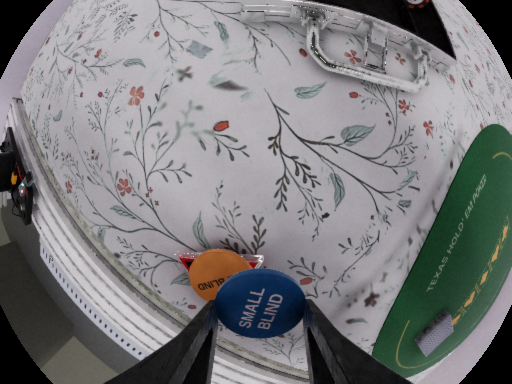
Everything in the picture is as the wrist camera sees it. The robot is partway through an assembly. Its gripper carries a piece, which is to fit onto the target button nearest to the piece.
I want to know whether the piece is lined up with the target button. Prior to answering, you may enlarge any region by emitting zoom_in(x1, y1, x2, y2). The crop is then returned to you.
zoom_in(150, 164, 370, 384)
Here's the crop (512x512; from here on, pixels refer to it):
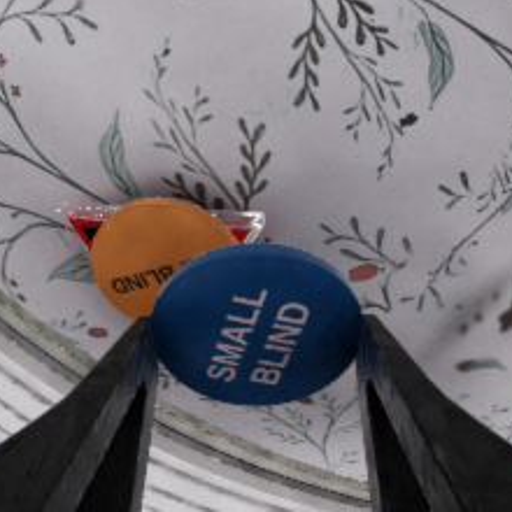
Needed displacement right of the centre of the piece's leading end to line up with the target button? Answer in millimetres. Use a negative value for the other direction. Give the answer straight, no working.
-27
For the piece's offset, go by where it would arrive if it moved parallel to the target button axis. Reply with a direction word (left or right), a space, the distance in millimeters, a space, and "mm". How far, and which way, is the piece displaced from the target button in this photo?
right 27 mm
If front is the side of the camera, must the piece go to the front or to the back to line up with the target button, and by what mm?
To the back, 12 mm.
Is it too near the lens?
Yes
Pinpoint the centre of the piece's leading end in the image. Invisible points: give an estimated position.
[257, 327]
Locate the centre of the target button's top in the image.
[164, 274]
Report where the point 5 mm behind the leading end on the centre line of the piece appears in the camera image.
[257, 340]
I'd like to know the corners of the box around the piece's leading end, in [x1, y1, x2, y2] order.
[154, 240, 359, 392]
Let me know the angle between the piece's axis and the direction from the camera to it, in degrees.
40°
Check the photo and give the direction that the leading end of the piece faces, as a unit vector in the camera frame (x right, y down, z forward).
[0.02, -0.12, 0.99]
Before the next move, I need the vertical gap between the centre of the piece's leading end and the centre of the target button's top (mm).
30 mm
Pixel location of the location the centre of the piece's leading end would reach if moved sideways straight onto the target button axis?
[141, 338]
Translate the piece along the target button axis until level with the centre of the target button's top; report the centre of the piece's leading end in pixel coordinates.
[259, 261]
